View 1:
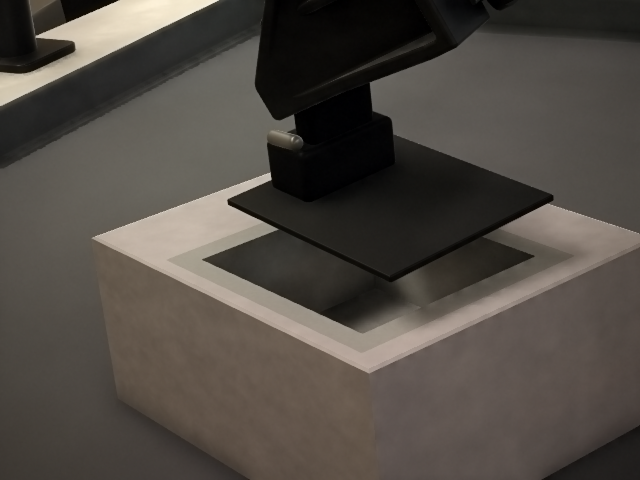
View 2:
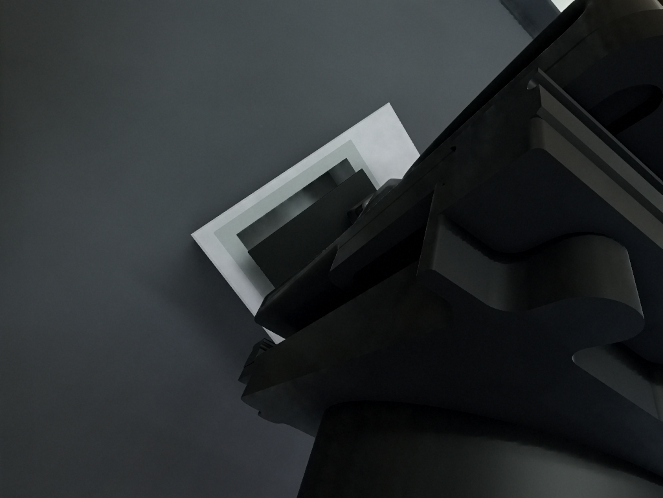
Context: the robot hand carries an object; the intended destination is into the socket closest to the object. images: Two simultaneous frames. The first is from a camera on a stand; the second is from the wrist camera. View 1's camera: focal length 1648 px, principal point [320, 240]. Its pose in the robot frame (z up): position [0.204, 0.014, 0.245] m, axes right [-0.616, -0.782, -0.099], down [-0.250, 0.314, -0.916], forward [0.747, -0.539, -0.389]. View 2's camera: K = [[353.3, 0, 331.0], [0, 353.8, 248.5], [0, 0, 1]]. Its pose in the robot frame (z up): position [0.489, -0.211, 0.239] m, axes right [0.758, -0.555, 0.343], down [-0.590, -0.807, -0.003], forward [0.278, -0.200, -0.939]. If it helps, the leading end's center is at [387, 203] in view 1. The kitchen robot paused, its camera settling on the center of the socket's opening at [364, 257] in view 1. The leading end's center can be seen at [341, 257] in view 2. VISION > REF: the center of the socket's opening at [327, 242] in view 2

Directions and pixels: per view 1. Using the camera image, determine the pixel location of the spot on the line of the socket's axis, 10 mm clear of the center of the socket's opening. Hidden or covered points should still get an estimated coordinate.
[361, 225]

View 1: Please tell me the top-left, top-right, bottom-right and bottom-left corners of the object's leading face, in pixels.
[227, 205], [384, 135], [554, 200], [390, 283]

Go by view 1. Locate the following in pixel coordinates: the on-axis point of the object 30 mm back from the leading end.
[377, 104]

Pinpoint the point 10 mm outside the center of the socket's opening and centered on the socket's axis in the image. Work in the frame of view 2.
[333, 241]

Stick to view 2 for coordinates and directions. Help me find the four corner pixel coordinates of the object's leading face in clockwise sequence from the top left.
[247, 251], [361, 168], [424, 262], [321, 349]

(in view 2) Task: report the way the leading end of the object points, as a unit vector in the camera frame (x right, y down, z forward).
[-0.27, 0.01, 0.96]

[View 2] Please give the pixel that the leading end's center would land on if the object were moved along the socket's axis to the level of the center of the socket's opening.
[331, 256]

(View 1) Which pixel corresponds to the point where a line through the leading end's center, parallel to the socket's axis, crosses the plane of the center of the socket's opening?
[391, 251]

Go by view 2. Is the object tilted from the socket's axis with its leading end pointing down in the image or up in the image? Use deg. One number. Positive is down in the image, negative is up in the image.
1

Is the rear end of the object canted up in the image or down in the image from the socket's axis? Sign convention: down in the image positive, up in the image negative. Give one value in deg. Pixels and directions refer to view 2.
-1

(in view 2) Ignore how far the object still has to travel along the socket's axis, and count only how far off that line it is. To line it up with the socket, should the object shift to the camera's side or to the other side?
the camera's side

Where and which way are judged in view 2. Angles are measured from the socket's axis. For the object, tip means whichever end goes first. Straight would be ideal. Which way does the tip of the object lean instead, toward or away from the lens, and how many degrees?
Away from the lens, 4°

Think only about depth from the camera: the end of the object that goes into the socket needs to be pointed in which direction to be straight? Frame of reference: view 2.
Toward the camera

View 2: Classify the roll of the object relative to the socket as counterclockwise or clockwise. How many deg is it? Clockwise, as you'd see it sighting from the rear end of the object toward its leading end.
0 deg

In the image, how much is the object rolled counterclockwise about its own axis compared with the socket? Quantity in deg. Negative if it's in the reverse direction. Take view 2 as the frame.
0
